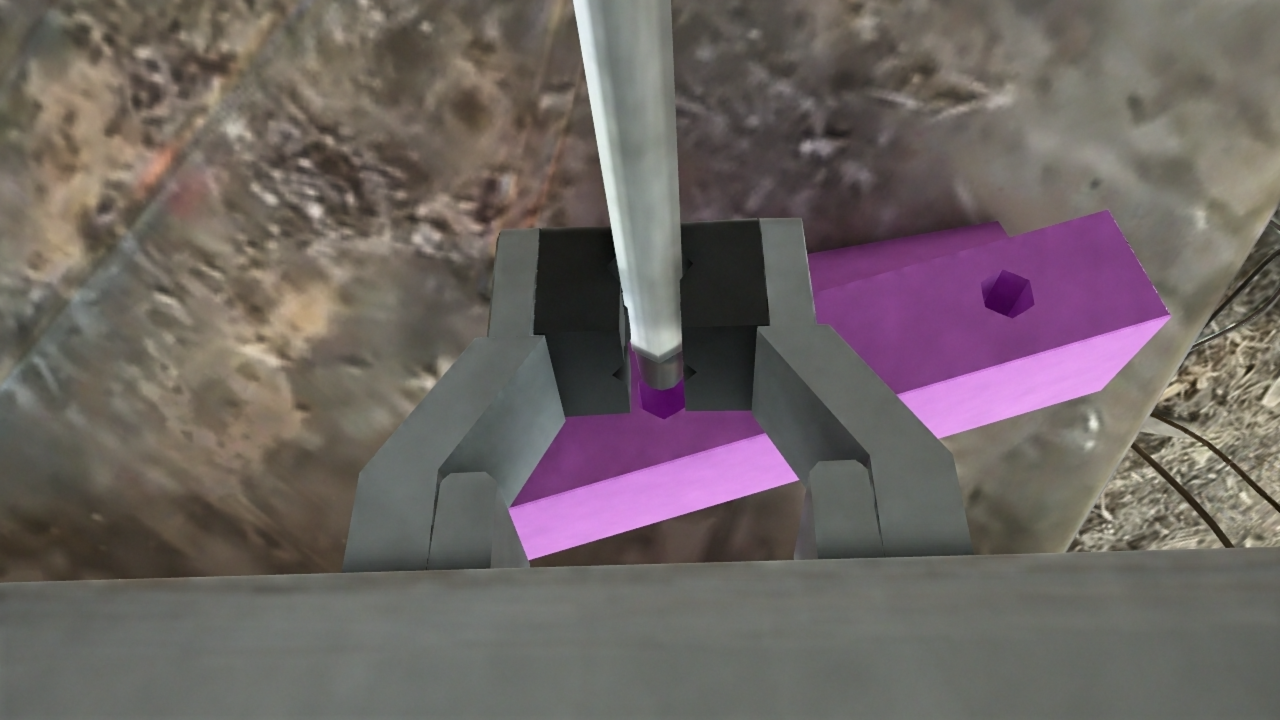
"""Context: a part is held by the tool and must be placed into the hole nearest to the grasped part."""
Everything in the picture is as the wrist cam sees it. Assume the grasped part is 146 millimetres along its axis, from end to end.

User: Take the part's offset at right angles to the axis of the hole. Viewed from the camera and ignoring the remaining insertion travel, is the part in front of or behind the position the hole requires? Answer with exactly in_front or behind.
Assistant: in_front
